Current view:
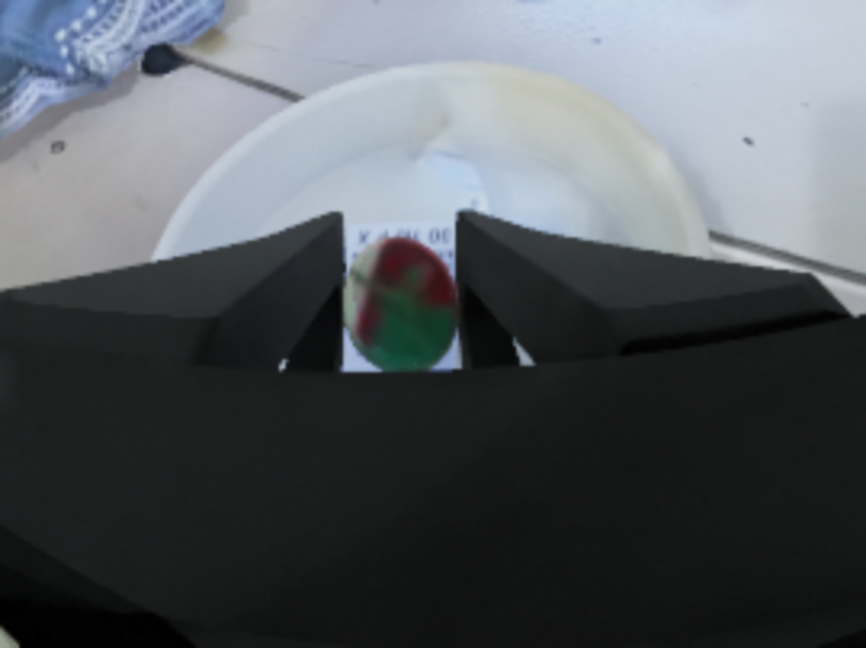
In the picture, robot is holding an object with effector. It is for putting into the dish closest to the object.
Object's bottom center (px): (400, 312)
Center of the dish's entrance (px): (407, 261)
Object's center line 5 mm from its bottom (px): (400, 301)
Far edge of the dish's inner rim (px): (337, 93)
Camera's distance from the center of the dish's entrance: 13.2 cm
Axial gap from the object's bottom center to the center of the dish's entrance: 3.2 mm
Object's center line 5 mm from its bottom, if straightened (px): (394, 298)
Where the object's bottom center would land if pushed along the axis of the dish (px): (404, 321)
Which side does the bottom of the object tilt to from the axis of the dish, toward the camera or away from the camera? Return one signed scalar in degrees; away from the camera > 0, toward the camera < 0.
+11
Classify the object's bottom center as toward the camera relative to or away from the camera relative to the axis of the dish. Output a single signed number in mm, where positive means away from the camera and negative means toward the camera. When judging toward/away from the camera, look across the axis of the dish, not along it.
-11.6
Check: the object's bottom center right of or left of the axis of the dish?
Left
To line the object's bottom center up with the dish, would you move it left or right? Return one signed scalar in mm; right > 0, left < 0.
+4.5
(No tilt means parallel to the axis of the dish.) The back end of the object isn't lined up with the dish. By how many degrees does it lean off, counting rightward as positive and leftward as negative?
+8°
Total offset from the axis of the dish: 12.5 mm
